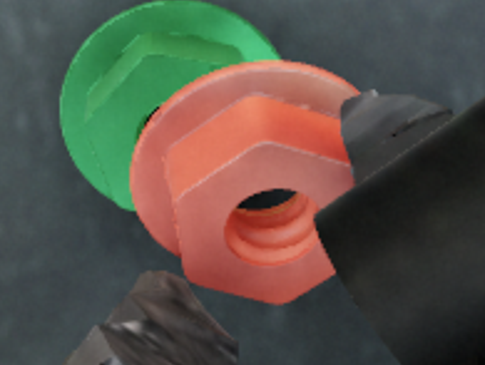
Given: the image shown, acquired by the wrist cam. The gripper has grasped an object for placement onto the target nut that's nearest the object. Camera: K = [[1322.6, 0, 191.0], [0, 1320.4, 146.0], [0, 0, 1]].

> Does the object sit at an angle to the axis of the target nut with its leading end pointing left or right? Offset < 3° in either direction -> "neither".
neither

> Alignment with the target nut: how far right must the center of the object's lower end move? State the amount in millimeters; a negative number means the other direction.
-10.1

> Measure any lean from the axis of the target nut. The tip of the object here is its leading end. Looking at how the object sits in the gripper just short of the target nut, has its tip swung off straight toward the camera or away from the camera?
Its tip has swung 14.0° toward the camera.

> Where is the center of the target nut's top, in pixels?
(179, 141)

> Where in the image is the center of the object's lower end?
(259, 167)

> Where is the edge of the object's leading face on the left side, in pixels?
(131, 190)

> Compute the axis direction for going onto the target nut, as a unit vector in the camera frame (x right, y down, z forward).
[-0.04, -0.37, 0.93]

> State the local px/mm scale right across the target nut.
7.2

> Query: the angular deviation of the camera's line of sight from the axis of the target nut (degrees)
21.9

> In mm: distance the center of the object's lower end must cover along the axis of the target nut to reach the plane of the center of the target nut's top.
10.7 mm

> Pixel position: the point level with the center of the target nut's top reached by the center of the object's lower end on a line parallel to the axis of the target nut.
(252, 138)

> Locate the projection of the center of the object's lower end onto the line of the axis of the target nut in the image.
(182, 171)

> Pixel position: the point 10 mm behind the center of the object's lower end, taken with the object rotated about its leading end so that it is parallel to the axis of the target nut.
(266, 198)
